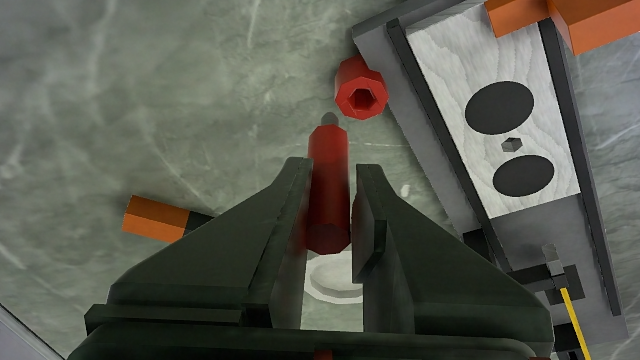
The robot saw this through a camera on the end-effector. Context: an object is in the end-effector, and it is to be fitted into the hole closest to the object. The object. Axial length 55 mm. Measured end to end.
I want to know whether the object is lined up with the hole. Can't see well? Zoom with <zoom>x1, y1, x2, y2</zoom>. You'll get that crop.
<zoom>240, 40, 400, 200</zoom>
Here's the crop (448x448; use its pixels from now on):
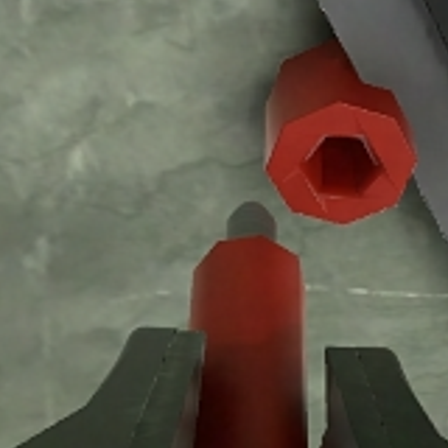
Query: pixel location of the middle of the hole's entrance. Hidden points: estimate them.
(340, 166)
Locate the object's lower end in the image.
(251, 212)
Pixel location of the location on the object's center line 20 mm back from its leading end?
(248, 318)
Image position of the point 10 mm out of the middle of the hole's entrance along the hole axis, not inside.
(343, 215)
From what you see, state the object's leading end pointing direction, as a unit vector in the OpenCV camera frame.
[0.03, -0.67, 0.74]
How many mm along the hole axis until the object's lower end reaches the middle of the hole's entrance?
13.0 mm
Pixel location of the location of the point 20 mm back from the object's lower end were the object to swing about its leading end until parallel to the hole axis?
(248, 325)
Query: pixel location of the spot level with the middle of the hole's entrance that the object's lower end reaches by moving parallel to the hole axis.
(253, 148)
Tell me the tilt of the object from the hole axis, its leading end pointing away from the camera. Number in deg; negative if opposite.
3
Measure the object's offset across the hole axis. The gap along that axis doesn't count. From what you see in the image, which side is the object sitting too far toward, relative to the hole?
The left
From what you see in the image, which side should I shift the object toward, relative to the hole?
The right
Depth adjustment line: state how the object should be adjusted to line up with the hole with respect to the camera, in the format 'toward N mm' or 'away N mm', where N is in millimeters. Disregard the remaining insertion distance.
away 3.0 mm
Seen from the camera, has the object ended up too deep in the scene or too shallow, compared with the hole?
Too shallow
